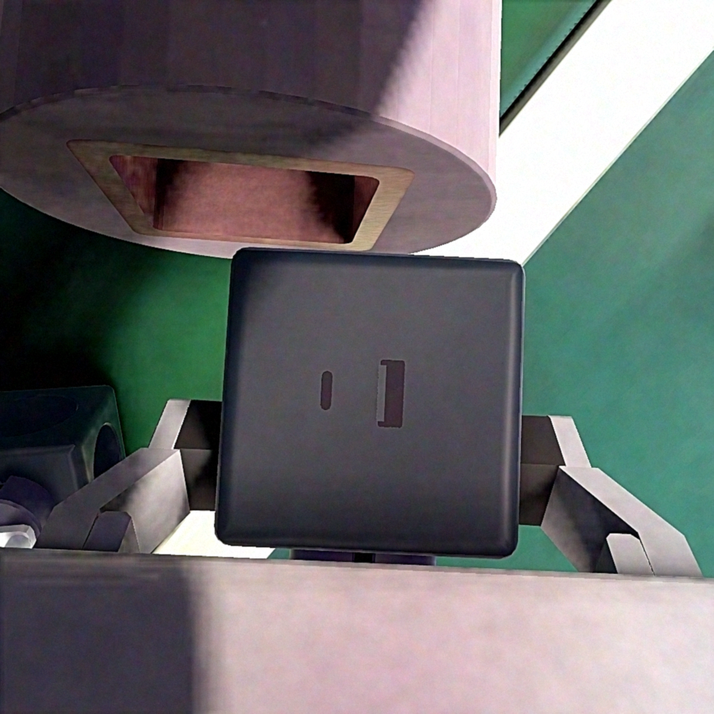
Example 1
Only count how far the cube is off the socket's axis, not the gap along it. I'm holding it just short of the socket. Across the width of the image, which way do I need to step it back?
To the left.
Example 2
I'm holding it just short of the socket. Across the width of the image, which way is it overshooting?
To the right.
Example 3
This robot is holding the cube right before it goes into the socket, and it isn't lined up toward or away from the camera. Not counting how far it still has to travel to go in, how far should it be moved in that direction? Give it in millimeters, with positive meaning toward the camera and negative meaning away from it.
-14.9 mm
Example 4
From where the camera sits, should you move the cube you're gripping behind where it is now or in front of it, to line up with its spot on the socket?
Behind
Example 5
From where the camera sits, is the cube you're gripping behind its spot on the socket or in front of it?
In front
